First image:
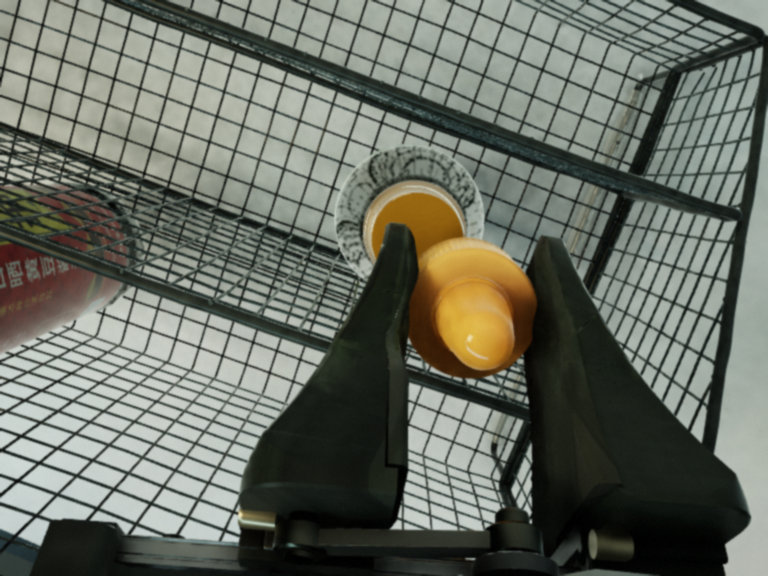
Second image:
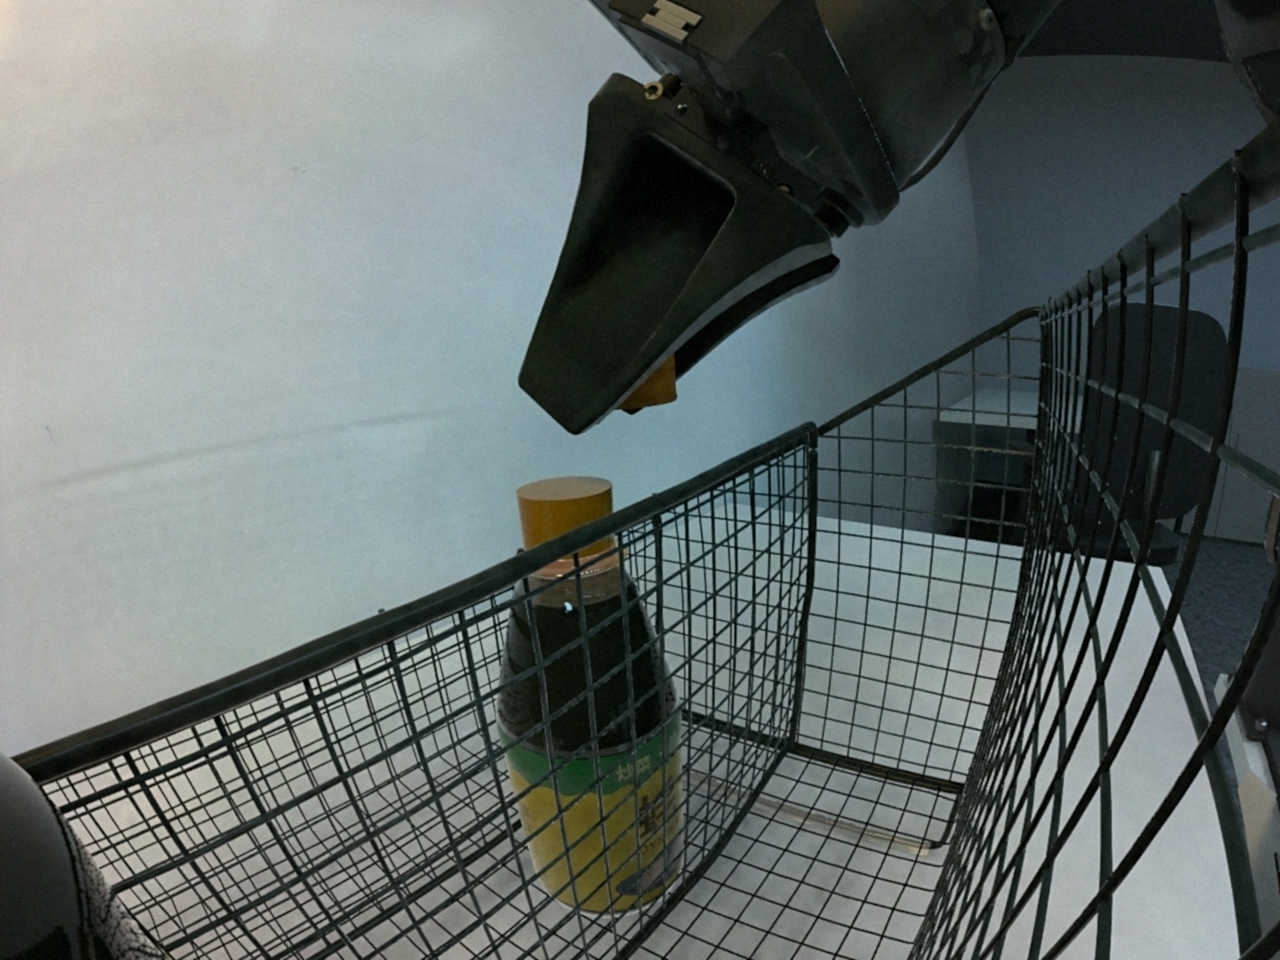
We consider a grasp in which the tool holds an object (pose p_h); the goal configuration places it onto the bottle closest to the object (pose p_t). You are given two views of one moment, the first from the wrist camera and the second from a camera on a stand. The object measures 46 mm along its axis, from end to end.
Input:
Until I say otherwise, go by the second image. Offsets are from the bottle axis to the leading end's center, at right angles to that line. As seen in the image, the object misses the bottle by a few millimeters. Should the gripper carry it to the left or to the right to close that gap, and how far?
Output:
To the left, 15.9 mm

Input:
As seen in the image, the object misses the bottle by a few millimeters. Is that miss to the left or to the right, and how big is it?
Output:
To the right, 15.9 mm

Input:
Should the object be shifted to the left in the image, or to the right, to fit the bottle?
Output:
It should be shifted to the left.

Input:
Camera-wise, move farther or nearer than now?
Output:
Nearer

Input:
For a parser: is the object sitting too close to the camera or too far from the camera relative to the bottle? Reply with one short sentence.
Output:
It is too far from the camera.
